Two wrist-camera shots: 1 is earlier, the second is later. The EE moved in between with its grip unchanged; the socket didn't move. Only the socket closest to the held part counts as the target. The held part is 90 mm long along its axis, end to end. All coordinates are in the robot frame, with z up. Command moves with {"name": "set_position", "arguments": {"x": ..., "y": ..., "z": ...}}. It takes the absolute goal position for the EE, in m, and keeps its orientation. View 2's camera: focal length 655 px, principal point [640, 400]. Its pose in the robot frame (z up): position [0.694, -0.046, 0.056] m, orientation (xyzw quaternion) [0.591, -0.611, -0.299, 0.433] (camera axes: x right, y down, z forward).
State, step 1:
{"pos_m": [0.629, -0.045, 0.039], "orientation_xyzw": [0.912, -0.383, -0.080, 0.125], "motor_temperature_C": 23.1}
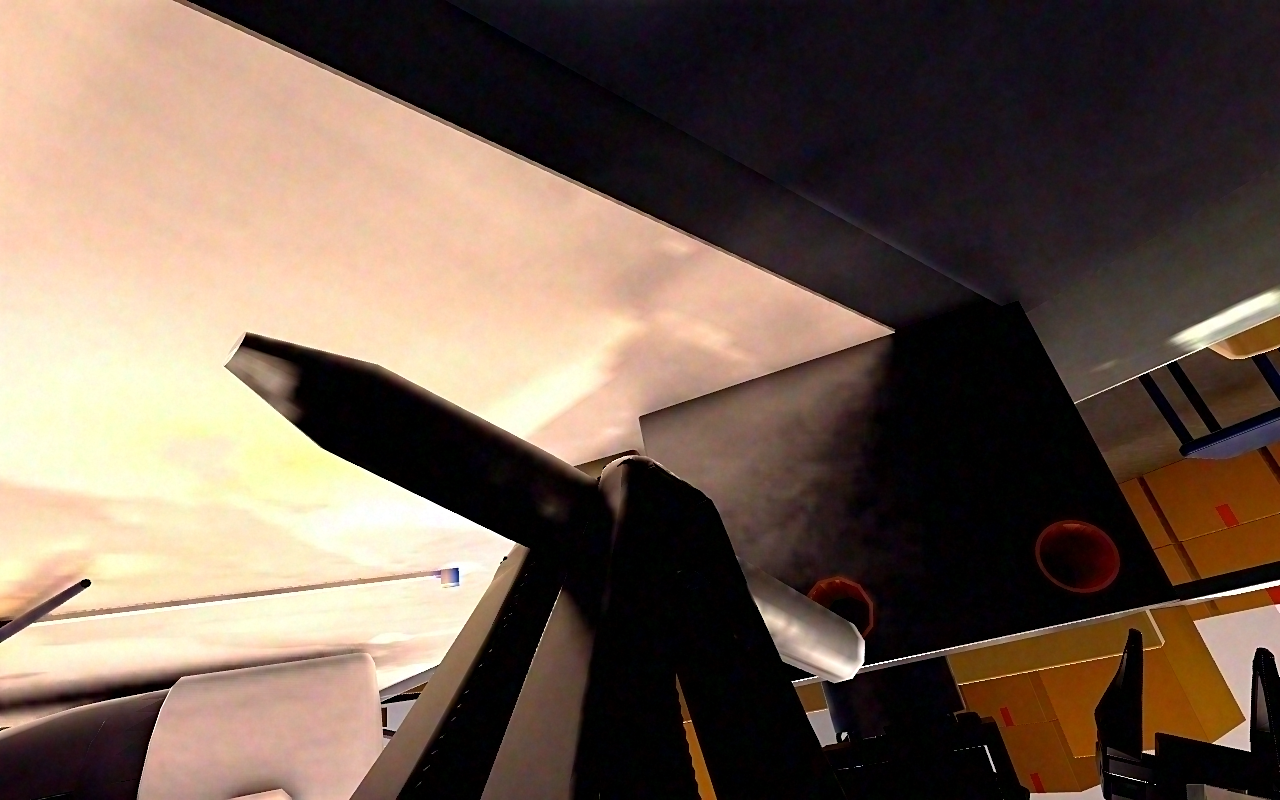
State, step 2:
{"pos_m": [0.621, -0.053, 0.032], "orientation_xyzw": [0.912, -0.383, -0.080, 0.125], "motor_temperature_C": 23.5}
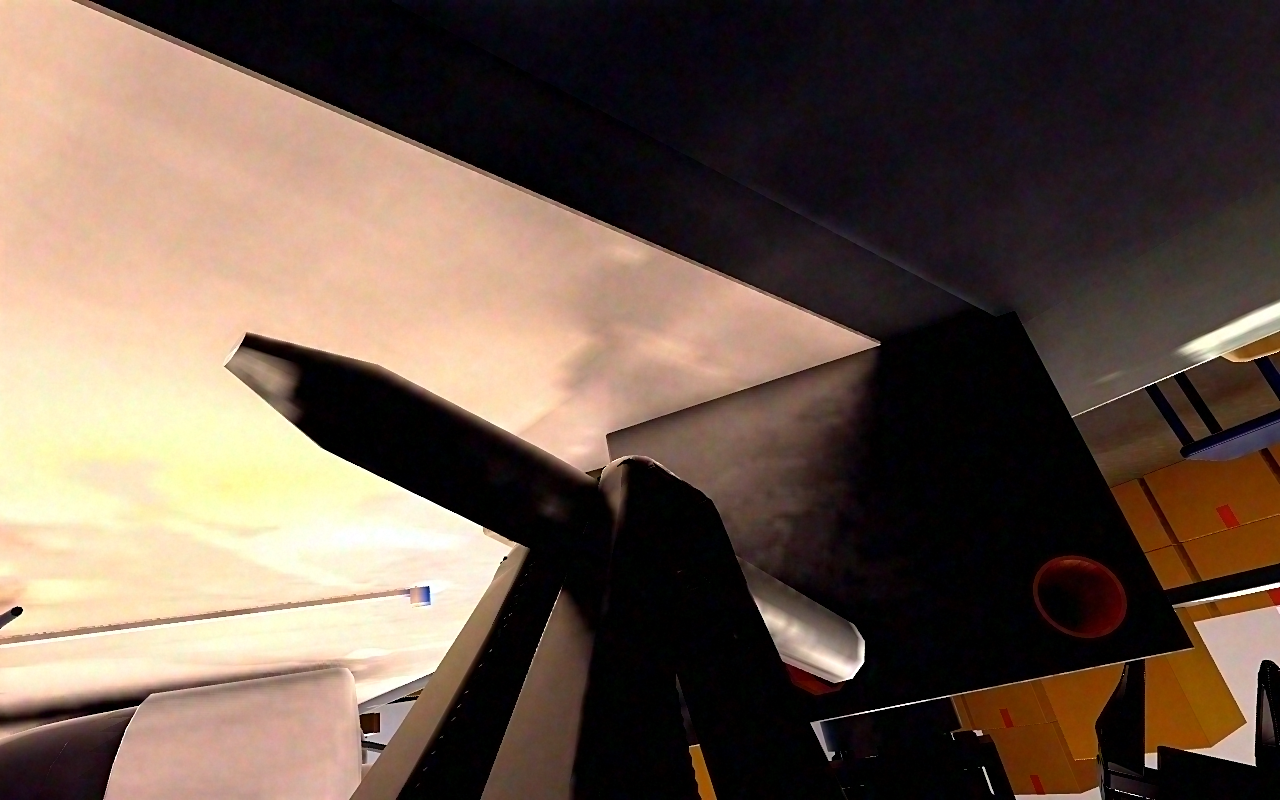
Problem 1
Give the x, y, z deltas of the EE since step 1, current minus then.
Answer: [-0.008, -0.008, -0.007]
